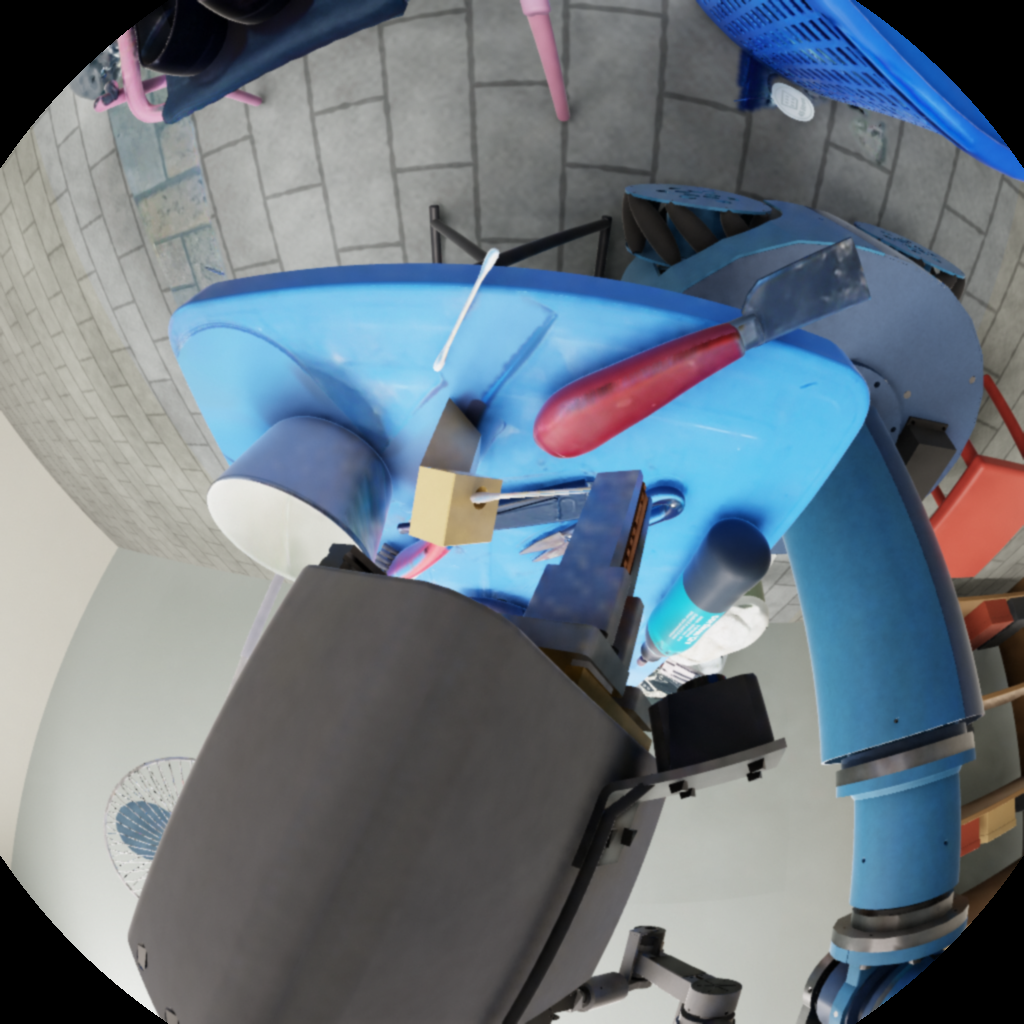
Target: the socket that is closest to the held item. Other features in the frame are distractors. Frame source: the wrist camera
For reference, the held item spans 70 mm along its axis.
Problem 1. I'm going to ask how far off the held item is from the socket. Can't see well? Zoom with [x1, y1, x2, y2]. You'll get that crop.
[420, 430, 540, 550]
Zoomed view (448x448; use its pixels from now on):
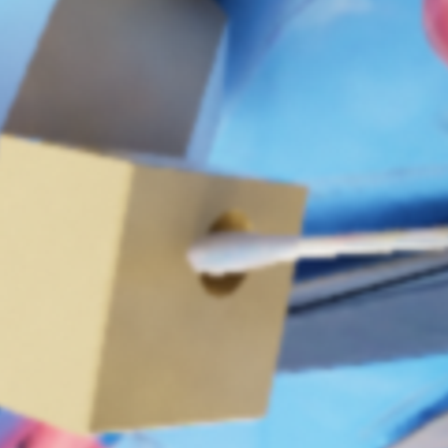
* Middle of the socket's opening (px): (227, 254)
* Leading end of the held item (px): (192, 255)
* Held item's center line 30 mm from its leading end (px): (422, 236)
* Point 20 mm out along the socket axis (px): (372, 289)
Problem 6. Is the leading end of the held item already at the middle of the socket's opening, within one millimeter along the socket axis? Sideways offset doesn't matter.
Yes
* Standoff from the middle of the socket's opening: 0.3 mm
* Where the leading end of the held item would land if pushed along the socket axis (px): (190, 254)
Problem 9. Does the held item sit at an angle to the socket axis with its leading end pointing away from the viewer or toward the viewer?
Away
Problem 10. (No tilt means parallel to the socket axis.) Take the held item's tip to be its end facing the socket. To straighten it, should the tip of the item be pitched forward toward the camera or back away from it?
The tip should be pitched forward toward the camera.
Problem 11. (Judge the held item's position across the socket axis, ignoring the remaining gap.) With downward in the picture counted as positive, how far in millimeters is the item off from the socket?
+1.1 mm
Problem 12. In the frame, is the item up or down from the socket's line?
It's down from the line in the frame.
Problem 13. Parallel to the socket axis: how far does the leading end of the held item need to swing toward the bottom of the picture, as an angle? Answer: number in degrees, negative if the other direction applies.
-15
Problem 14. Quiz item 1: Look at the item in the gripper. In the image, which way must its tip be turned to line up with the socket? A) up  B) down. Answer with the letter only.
A
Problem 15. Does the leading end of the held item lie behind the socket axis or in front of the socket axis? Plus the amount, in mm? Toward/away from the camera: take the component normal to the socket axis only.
In front, 7.0 mm
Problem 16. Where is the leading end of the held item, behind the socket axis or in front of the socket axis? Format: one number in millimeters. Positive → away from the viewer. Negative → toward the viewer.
-7.0
